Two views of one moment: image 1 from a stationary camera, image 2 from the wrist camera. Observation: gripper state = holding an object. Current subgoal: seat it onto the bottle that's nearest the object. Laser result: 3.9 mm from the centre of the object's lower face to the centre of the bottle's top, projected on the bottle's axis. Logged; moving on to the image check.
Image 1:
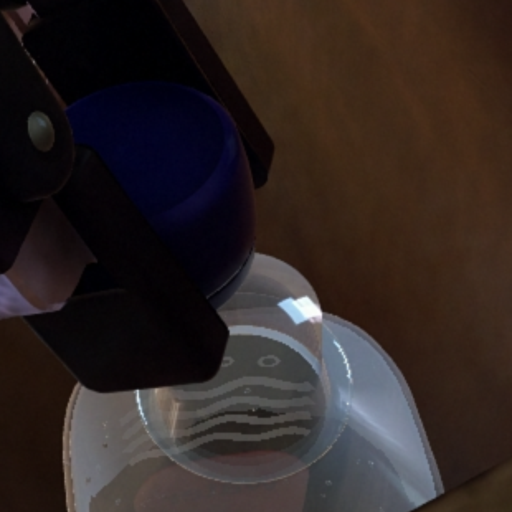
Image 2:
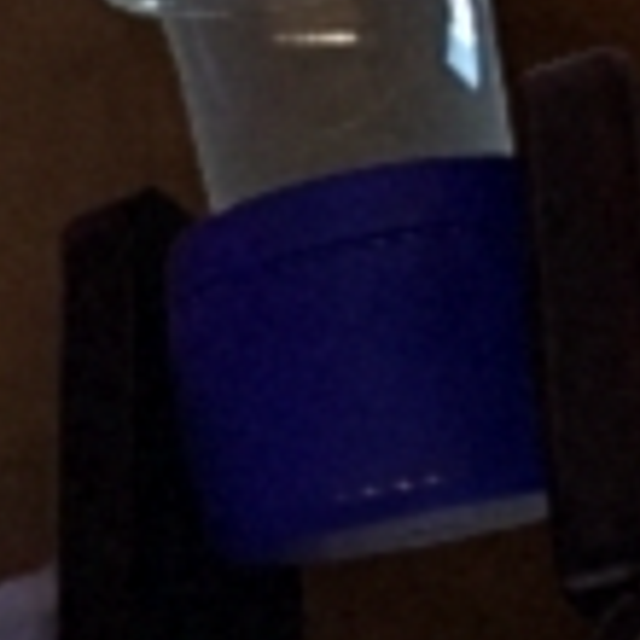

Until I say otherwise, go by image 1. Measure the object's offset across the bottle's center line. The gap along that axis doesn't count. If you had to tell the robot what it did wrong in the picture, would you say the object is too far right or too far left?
I'd say it's too far left.

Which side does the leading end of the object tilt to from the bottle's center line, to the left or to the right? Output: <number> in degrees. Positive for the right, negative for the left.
5

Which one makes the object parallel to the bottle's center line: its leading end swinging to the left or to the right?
Left

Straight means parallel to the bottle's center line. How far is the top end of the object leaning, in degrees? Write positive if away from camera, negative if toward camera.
+4°

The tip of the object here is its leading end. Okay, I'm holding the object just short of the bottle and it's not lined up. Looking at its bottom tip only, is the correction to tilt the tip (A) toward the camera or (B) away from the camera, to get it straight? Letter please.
B

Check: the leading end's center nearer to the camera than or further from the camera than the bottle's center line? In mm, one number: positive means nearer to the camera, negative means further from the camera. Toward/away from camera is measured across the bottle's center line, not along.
-9

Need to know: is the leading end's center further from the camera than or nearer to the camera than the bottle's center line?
Further
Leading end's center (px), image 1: (155, 257)
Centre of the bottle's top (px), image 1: (238, 316)
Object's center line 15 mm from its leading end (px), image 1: (135, 185)
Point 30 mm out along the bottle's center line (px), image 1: (233, 179)
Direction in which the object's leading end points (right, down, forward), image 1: [0.27, 0.62, 0.74]
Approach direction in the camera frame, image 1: [0.18, 0.57, 0.80]
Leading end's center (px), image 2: (370, 216)
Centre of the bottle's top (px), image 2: (362, 185)
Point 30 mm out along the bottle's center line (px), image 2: (439, 579)
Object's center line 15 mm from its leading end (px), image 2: (411, 430)
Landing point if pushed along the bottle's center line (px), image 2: (359, 160)
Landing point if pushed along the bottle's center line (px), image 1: (158, 272)

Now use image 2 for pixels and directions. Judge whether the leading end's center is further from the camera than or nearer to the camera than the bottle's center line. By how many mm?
14 mm nearer

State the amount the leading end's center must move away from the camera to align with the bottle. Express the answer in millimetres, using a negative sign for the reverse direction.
14

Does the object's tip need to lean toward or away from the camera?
It needs to lean toward the camera.

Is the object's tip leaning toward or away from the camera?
It's leaning away from the camera.
